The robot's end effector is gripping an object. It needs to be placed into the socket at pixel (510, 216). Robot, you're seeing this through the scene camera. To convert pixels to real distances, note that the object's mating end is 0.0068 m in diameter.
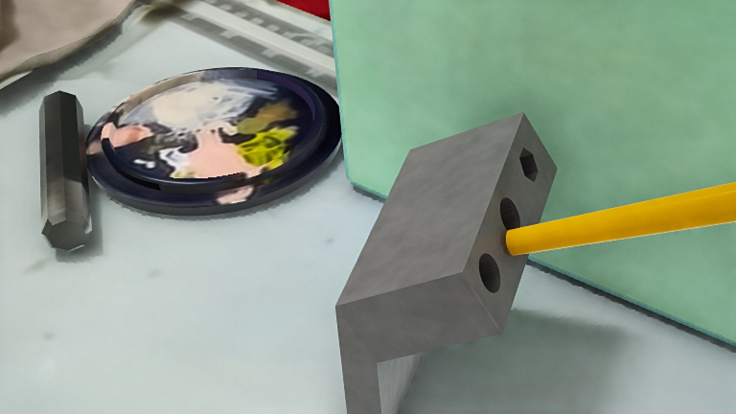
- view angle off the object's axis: 67°
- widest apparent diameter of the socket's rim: 39 px
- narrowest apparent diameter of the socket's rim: 18 px
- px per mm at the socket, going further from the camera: 1.9
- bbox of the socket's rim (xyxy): [499, 197, 520, 235]
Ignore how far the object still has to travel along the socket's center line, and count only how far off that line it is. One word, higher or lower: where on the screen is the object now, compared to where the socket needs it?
lower
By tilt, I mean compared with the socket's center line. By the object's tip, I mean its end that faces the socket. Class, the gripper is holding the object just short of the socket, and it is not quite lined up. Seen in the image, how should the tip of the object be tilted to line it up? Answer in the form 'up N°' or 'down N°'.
down 5°
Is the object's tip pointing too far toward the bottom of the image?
No
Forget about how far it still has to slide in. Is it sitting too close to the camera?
Yes
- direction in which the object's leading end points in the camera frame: [-0.86, 0.18, 0.48]
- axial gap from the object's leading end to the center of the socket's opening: 1.4 mm
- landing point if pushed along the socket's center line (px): (506, 244)
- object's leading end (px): (511, 242)
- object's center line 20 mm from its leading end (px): (589, 228)
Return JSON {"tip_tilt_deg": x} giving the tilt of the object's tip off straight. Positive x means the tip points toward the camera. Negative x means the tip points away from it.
{"tip_tilt_deg": 4}
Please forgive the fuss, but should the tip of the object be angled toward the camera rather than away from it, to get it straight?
No
